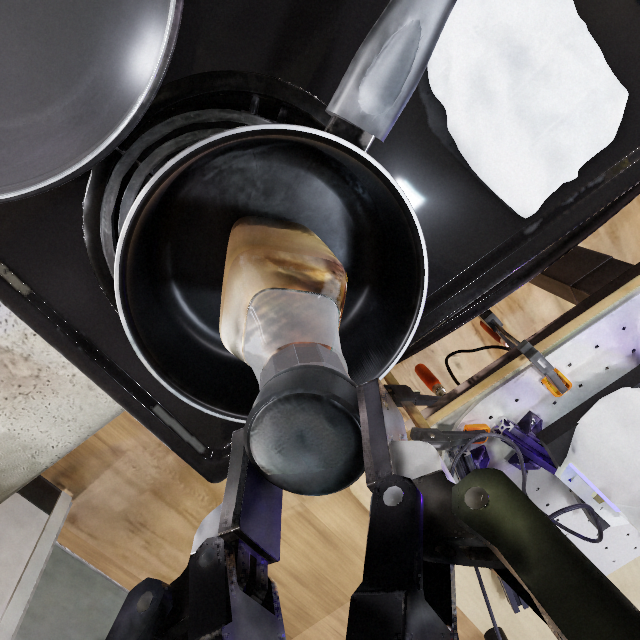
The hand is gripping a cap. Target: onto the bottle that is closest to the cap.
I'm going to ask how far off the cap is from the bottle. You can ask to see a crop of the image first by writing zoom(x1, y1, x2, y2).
zoom(220, 320, 420, 520)
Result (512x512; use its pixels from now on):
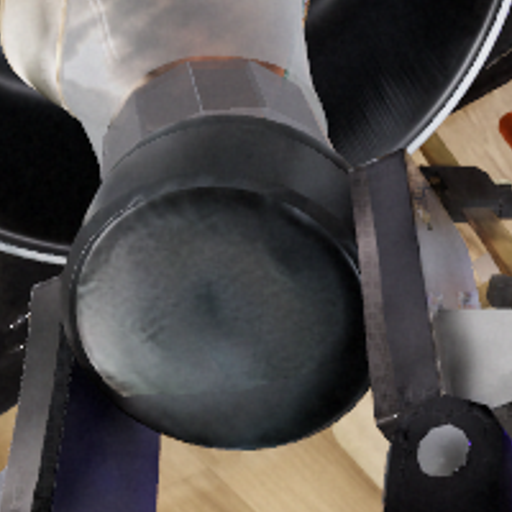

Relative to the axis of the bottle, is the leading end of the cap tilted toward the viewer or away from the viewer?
Away

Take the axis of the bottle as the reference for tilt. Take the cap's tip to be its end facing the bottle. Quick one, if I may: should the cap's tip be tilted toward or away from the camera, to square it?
Toward

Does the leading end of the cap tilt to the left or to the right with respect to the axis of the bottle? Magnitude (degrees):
15 degrees right

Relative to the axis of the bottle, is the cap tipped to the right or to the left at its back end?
Left
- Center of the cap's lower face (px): [238, 243]
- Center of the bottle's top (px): [230, 217]
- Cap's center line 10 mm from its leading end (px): [228, 282]
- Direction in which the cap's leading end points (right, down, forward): [0.11, -0.29, 0.95]
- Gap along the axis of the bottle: 6.2 mm
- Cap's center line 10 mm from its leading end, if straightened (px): [250, 287]
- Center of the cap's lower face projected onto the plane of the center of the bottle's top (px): [231, 218]
